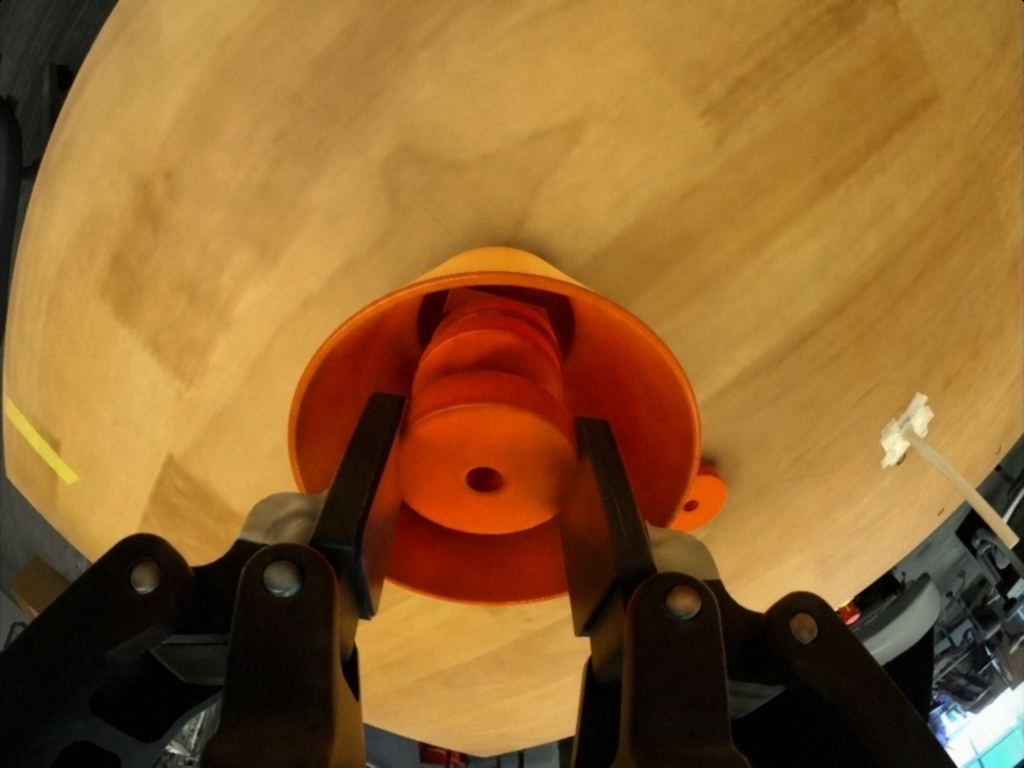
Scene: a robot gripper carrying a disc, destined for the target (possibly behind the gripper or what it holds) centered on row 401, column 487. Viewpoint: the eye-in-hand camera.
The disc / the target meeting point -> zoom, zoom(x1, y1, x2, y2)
zoom(350, 240, 650, 540)
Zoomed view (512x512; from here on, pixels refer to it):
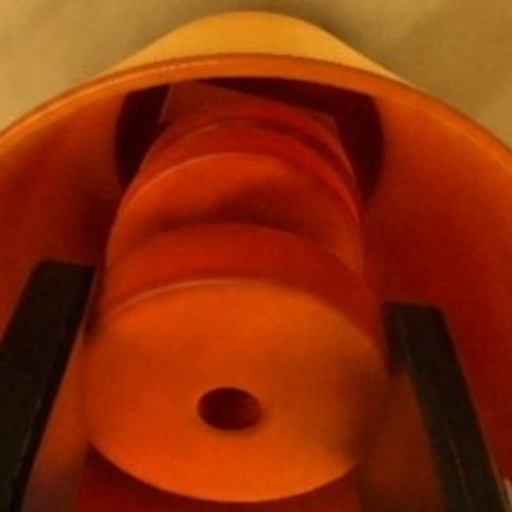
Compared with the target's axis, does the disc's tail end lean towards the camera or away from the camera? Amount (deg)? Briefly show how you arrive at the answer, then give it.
Leading end at (232, 347)
10 mm back along its center line: (228, 410)
If it were straight, that would be at (230, 400)
The difference has a component of 9.8 px away from the camera
At about 6.95 px/mm, that's 9.8 / 6.95 = 1.4 mm
Its tail end leans asin(1.4 / 10) = 8° that way, so its leading end points towards the camera
Answer: away, 8°
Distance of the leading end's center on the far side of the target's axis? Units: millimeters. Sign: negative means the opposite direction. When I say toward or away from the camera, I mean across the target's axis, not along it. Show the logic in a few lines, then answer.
Leading end at (232, 347), target at (235, 275)
Gap along the axis ≈ 17.4 mm
Pushed straight on, it lands at (235, 274)
Its miss has a component of 0.4 px towards the camera
Scale that way ≈ 6.2 px/mm
Offset = 0.4 / 6.2 = 0.1 mm
Answer: -0.1
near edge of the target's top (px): (241, 150)
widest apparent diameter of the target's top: 262 px
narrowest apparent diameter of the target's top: 226 px
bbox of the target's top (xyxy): [105, 150, 367, 379]
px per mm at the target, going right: 7.2
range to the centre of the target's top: 10.5 cm
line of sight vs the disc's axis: 44°
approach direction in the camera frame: [-0.03, -0.47, 0.88]
